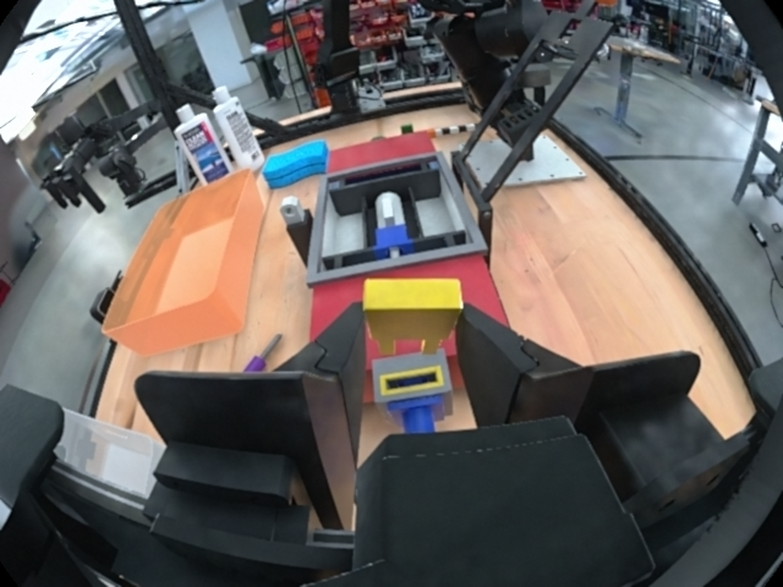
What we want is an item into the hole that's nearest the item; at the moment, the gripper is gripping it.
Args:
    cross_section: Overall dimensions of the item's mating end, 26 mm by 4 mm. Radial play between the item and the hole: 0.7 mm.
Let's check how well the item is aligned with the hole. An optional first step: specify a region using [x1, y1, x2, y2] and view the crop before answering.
[330, 210, 530, 410]
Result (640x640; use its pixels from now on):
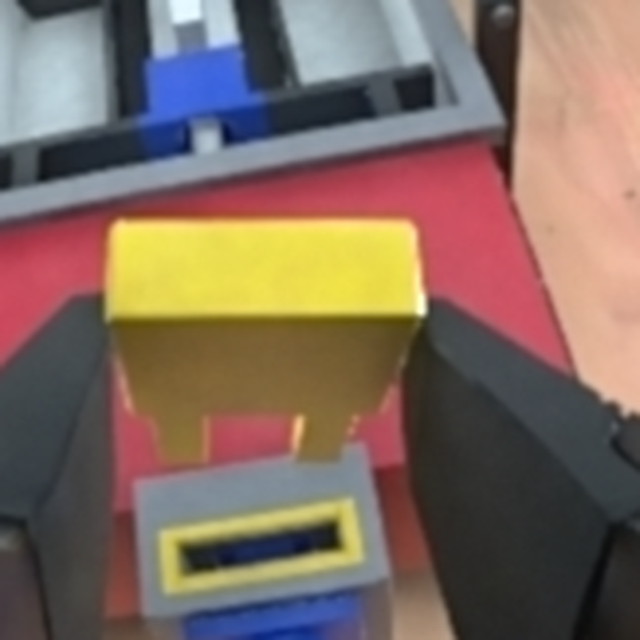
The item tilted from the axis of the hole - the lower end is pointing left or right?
Left
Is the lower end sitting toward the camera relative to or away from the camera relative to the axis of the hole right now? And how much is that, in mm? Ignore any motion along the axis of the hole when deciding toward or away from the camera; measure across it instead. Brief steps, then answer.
Lower end at (249, 459), hole at (259, 546)
Gap along the axis ≈ 28.0 mm
Pushed straight in, it lands at (271, 535)
Its miss has a component of 7.2 px away from the camera
Scale that way ≈ 5.28 px/mm
Offset = 7.2 / 5.28 = 1.4 mm
Answer: Away, 1.4 mm
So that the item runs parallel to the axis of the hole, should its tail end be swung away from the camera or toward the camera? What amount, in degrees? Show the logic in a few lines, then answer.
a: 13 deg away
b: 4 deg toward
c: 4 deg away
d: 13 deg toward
Lower end at (249, 459)
50 mm back along its center line: (261, 315)
If it were straight, that would be at (186, 243)
The difference has a component of 81.2 px toward the camera
At about 7.29 px/mm, that's 81.2 / 7.29 = 11.1 mm
Its tail end leans asin(11.1 / 50) = 13° that way, so its lower end points away from the camera
Answer: a
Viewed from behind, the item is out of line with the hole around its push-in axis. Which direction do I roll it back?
Counterclockwise
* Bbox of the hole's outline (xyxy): [176, 515, 345, 577]
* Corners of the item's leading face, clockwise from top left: (166, 451), (331, 450), (332, 466), (166, 467)
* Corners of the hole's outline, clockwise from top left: (176, 542), (339, 515), (345, 549), (179, 577)
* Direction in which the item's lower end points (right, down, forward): [0.02, 0.47, 0.88]
